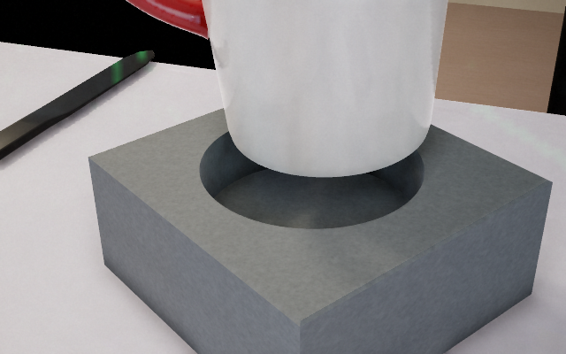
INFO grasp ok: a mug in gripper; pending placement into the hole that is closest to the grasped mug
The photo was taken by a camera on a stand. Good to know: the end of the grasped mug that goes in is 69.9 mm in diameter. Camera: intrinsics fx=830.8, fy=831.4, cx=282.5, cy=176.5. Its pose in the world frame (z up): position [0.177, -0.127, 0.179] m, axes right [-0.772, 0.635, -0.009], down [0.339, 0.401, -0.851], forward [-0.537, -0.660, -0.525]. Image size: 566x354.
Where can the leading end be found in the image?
(328, 125)

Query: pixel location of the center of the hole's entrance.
(311, 164)

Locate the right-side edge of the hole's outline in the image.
(424, 166)

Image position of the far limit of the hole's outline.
(313, 112)

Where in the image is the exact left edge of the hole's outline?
(200, 162)

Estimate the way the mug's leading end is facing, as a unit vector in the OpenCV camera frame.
[0.06, 0.84, 0.53]

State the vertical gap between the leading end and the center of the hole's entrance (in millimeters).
3.6

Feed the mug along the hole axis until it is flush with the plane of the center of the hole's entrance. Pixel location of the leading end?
(328, 135)

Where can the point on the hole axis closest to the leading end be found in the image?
(311, 154)

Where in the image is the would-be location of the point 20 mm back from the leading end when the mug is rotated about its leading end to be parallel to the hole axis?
(330, 70)

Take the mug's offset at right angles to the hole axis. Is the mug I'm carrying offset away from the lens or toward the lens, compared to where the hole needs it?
It's offset away from the lens.

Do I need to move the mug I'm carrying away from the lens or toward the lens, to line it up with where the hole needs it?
I need to move it toward the lens.

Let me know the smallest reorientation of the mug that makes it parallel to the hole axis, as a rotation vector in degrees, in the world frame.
[-1, -3, 0]

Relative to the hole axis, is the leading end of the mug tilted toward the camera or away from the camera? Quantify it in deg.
0.9° away

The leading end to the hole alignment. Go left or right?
Left

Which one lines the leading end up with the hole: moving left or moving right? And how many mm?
5.4 mm left

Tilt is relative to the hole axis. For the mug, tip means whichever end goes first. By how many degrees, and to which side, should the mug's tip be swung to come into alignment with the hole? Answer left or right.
2.8 degrees, left

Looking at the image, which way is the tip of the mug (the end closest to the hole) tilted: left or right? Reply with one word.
right

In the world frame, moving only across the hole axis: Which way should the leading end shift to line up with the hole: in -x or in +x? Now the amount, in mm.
16.9 mm +x

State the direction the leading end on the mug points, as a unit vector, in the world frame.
[-0.05, 0.02, -1.00]

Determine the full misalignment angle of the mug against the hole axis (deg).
2.9
